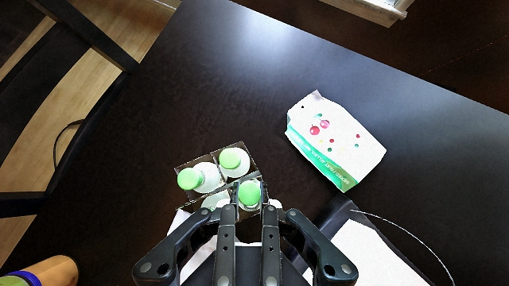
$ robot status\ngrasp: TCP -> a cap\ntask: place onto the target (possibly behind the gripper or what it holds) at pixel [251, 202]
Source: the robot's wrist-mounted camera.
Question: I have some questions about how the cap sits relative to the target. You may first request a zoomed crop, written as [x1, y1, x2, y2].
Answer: [200, 140, 300, 240]
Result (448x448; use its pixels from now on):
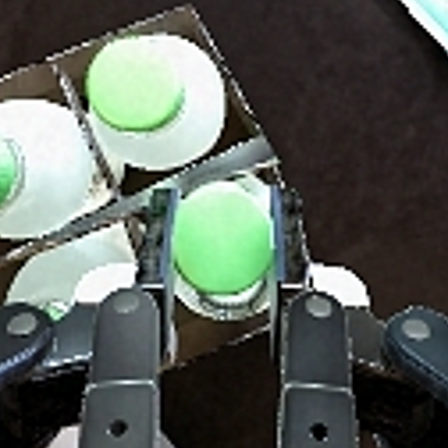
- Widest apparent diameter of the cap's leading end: 104 px
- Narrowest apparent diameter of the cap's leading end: 99 px
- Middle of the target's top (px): (231, 280)
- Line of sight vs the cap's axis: 5 degrees

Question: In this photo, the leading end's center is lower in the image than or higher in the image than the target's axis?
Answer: Higher
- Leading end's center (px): (222, 232)
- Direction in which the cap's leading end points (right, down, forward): [-0.03, 0.20, 0.98]
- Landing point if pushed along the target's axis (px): (222, 231)
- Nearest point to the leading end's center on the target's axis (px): (231, 283)
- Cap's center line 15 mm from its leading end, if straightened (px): (222, 240)

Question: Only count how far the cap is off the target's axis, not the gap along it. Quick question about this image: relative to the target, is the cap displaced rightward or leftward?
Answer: It's displaced leftward.
